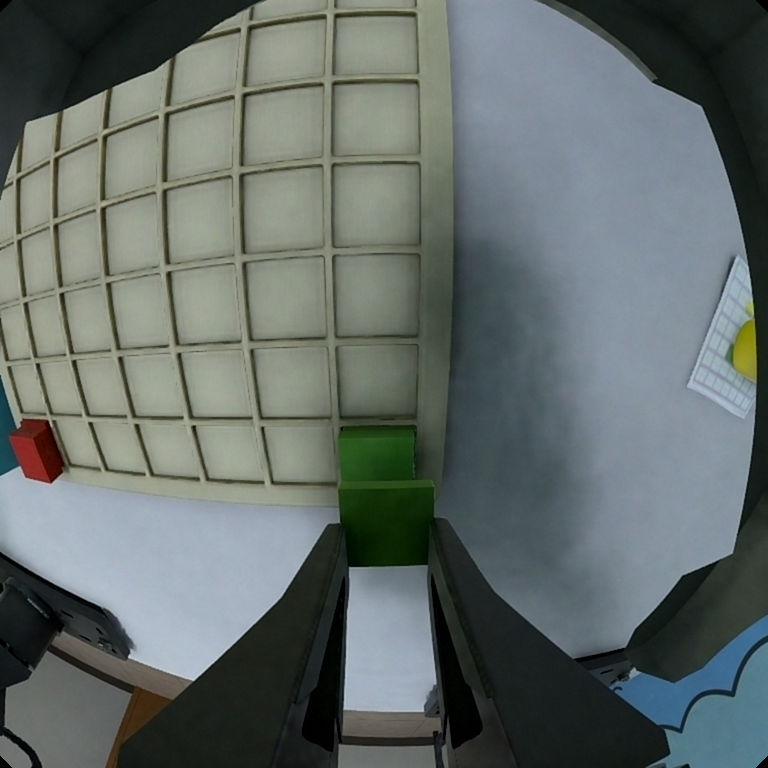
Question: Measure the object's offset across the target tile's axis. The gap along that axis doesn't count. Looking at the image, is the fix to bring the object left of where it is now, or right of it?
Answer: The fix is to bring it left.
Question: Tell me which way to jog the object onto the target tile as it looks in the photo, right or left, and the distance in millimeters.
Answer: Left, 2.8 millimeters
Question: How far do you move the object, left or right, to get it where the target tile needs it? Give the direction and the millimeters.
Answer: 2.8 mm left
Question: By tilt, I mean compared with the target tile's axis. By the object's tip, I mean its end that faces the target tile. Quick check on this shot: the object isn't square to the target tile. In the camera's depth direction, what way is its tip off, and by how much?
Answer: Away from the camera, 13.5°
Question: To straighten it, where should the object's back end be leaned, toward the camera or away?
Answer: It should be leaned away from the camera.
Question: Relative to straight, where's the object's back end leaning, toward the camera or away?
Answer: It's leaning toward the camera.
